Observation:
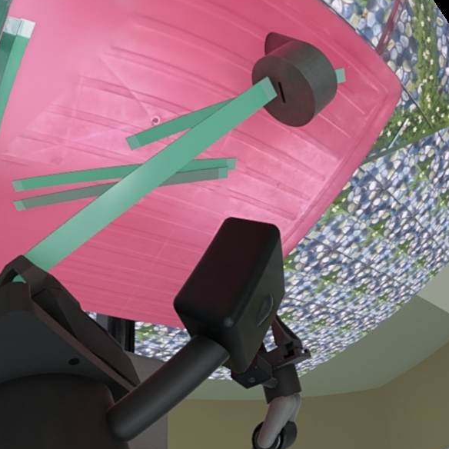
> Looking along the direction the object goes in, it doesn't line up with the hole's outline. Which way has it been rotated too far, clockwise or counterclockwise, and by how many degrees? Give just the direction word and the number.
counterclockwise 16
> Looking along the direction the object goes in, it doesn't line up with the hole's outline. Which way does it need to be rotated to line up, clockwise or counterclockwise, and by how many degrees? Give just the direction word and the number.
clockwise 16
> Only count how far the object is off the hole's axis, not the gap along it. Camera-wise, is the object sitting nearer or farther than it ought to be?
nearer
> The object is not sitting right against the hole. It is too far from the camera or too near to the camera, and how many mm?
Too near to the camera, by 2.6 mm.
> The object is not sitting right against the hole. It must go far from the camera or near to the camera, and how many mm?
Far from the camera, by 2.6 mm.
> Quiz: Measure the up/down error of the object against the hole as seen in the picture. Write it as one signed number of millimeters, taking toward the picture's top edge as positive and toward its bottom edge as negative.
+9.4 mm
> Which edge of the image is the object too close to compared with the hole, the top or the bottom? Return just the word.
top
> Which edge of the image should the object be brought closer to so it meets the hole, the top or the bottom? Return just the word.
bottom
